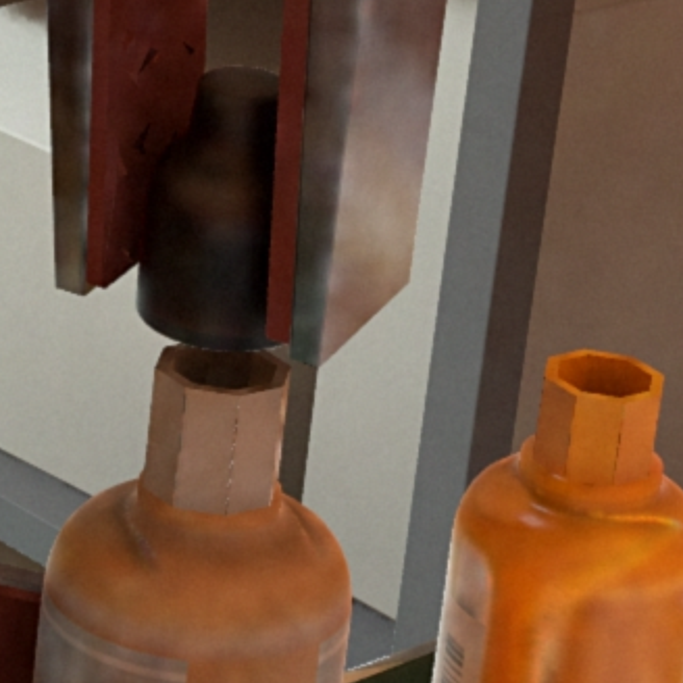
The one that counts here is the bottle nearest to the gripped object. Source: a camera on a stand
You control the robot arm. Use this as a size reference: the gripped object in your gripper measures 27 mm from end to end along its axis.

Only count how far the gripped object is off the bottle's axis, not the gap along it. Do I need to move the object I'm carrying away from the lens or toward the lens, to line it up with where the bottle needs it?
I need to move it toward the lens.
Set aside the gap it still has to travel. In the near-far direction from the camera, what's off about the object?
It's too far from the camera.
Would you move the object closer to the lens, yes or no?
Yes
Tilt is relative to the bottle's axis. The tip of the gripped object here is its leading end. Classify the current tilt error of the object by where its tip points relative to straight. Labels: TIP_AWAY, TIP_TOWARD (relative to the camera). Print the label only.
TIP_AWAY
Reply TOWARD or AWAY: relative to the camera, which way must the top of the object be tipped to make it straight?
AWAY
